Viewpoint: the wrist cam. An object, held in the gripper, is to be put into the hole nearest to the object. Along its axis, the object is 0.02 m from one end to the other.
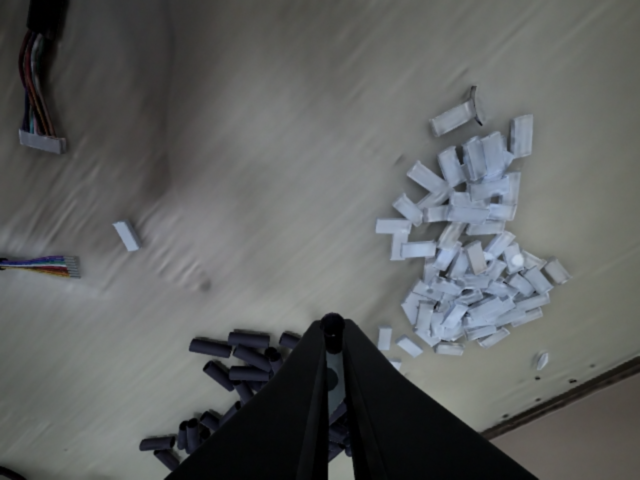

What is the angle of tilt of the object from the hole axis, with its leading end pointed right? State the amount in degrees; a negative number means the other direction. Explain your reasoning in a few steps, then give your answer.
Leading end at (333, 343)
20 mm back along its center line: (332, 325)
If it were straight, that would be at (333, 326)
The difference has a component of 1.2 px left
At about 3.98 px/mm, that's 1.2 / 3.98 = 0.3 mm
Its back end leans asin(0.3 / 20) = 1° that way, so its leading end points right
So: 1
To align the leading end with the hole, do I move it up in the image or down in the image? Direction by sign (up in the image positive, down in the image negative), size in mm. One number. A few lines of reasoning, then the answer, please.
Leading end at (333, 343), hole at (325, 376)
Gap along the axis ≈ 8.4 mm
Pushed straight in, it lands at (333, 348)
Its miss has a component of 27.9 px up in the image
Scale that way ≈ 3.28 px/mm
Offset = 27.9 / 3.28 = 8.5 mm
So: -8.5
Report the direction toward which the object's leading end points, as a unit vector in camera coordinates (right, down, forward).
[0.06, 0.55, 0.83]
